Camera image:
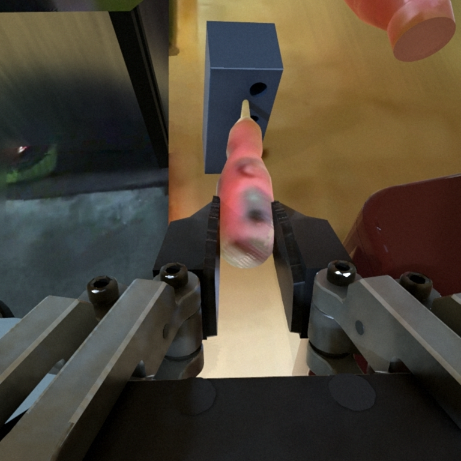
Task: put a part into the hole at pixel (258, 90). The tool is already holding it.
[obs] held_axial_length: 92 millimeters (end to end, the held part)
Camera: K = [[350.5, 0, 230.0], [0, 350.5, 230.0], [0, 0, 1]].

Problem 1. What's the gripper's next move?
Swing the part's back end 3° to the right and 15° away from the viewer, pivoting on its leading end. Move the part 7 mm to the right and 5 mm toward the viewer. Then slide it straight in.
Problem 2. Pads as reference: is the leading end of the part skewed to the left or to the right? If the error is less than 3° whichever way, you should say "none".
none
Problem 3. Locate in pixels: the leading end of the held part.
[245, 102]
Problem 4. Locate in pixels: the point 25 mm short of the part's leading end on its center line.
[246, 134]
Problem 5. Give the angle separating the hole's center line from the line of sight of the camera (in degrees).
46
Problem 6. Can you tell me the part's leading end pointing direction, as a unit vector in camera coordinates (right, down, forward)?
[0.01, -0.79, 0.62]
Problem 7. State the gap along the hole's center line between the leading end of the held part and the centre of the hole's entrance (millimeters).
2
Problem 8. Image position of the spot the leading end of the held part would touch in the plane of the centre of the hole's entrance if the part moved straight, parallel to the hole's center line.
[245, 100]
